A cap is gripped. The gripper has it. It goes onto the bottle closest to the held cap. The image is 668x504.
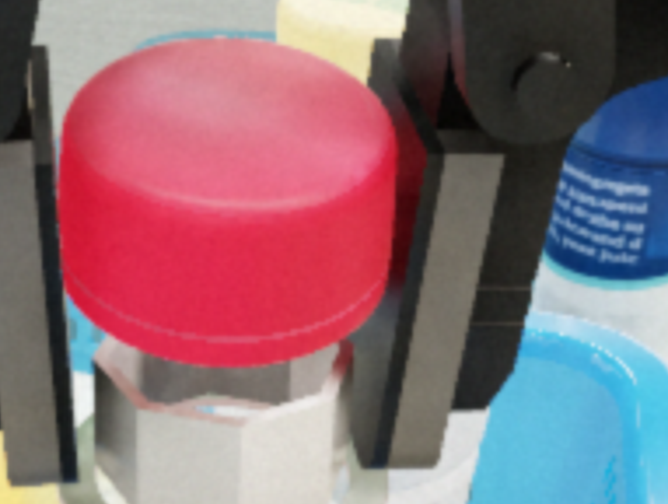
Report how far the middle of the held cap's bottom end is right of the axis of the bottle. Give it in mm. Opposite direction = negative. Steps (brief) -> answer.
Lower end at (221, 256), bottle at (225, 351)
Gap along the axis ≈ 10.2 mm
Pushed straight on, it lands at (219, 350)
Its miss has a component of 5.4 px left
Scale that way ≈ 10.43 px/mm
Offset = 5.4 / 10.43 = 0.5 mm
Final answer: -0.5
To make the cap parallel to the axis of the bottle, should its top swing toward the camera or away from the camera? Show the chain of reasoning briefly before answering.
If it were straight, the cap would be seen about 62° from end-on
It's seen about 51° from end-on
Its top leans 62 - 51 = 11° toward the camera, so its lower end points away from the camera
Final answer: Away
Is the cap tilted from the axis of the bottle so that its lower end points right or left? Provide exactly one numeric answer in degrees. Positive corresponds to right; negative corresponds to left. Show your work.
Lower end at (221, 256)
10 mm back along its center line: (226, 168)
If it were straight, that would be at (223, 158)
The difference has a component of 3.4 px right
At about 11.19 px/mm, that's 3.4 / 11.19 = 0.3 mm
Its top leans asin(0.3 / 10) = 2° that way, so its lower end points left
Final answer: -2
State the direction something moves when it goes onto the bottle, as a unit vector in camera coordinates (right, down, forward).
[0.00, 0.89, 0.45]
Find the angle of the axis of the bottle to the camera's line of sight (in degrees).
58
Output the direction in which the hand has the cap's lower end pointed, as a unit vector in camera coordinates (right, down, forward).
[-0.02, 0.79, 0.61]
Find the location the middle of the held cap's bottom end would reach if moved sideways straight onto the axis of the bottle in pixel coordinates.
(227, 257)
